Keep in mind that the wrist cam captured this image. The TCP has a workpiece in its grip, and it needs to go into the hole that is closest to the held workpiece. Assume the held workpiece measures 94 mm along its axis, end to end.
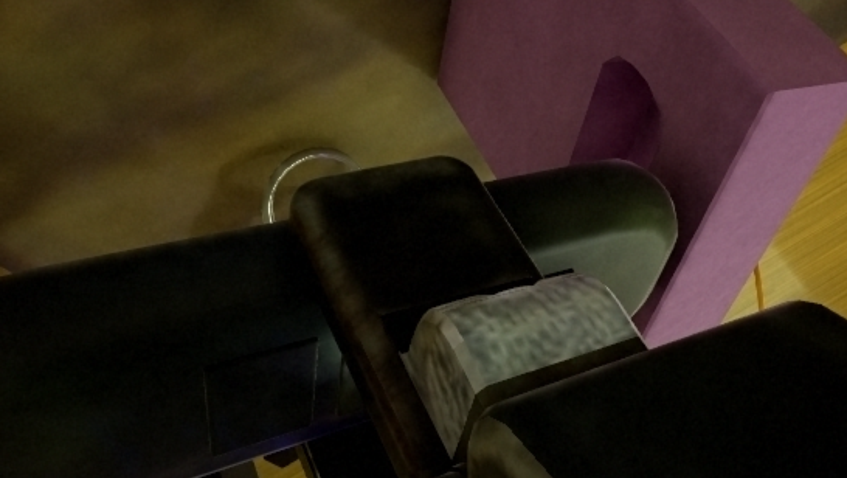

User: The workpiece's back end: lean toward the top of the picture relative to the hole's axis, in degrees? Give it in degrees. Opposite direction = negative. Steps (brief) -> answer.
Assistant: Leading end at [653, 245]
50 mm back along its center line: [344, 328]
If it were straight, that would be at [341, 321]
The difference has a component of 7.4 px toward the bottom of the picture
At about 7.82 px/mm, that's 7.4 / 7.82 = 0.9 mm
Its back end leans asin(0.9 / 50) = 1° that way, so its leading end points toward the top of the picture
Answer: -1
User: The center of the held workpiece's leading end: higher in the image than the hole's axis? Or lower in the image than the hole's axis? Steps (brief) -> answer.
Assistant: Leading end at [653, 245], hole at [602, 173]
Gap along the axis ≈ 1.0 mm
Pushed straight in, it lands at [658, 244]
Its miss has a component of 80.5 px toward the bottom of the picture
Scale that way ≈ 6.06 px/mm
Offset = 80.5 / 6.06 = 13.3 mm
Answer: Lower
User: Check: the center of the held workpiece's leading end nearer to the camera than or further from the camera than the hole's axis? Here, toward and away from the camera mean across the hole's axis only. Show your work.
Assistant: Leading end at [653, 245], hole at [602, 173]
Gap along the axis ≈ 1.0 mm
Pushed straight in, it lands at [658, 244]
Its miss has a component of 39.5 px nearer to the camera
Scale that way ≈ 3.4 px/mm
Offset = 39.5 / 3.4 = 11.6 mm
Answer: Nearer
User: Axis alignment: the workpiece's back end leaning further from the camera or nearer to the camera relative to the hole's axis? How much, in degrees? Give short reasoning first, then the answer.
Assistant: Leading end at [653, 245]
50 mm back along its center line: [344, 328]
If it were straight, that would be at [341, 321]
The difference has a component of 1.1 px nearer to the camera
At about 2.02 px/mm, that's 1.1 / 2.02 = 0.5 mm
Its back end leans asin(0.5 / 50) = 1° that way, so its leading end points further from the camera
Answer: 1 degree nearer
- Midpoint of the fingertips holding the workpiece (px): [367, 292]
